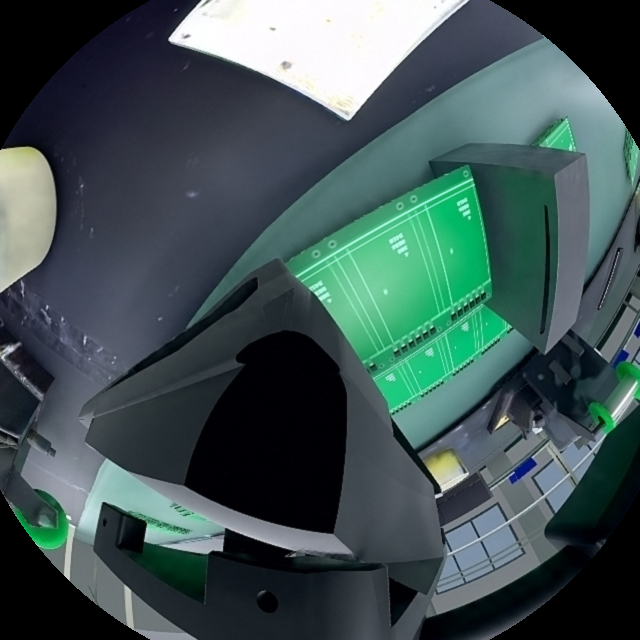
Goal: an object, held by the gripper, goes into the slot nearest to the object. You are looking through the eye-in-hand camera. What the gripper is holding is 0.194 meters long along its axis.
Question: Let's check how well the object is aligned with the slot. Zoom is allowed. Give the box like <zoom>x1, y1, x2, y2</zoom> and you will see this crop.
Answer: <zoom>280, 110, 590, 420</zoom>
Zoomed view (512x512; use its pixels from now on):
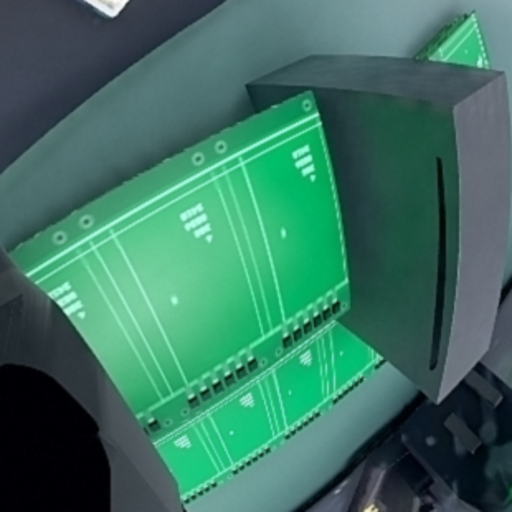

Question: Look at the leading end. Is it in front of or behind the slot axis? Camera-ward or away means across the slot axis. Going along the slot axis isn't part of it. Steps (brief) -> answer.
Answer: Leading end at (339, 213), slot at (440, 283)
Gap along the axis ≈ 11.0 mm
Pushed straight in, it lands at (359, 198)
Its miss has a component of 18.2 px away from the viewer
Scale that way ≈ 1.88 px/mm
Offset = 18.2 / 1.88 = 9.7 mm
Answer: Behind

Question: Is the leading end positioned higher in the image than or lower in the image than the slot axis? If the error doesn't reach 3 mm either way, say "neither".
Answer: Higher

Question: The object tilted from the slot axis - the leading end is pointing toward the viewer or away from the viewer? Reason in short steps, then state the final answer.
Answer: If it were straight, the object would be seen about 55° from end-on
It's seen about 54° from end-on
Its tail end leans 55 - 54 = 1° toward the viewer, so its leading end points away from the viewer
Answer: Away
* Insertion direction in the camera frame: [0.84, -0.53, -0.12]
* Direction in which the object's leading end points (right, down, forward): [0.85, -0.51, -0.10]
